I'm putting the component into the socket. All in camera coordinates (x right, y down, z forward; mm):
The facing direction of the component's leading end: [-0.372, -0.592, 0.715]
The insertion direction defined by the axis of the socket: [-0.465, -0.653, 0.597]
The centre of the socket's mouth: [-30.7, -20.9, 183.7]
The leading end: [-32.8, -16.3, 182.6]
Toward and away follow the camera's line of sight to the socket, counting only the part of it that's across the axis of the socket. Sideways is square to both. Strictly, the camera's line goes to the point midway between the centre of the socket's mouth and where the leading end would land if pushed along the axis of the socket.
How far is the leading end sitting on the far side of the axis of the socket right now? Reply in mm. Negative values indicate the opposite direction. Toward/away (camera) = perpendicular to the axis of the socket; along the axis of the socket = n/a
1.1
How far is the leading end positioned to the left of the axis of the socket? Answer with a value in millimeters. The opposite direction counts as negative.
4.3
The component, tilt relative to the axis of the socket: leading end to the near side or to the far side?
far side
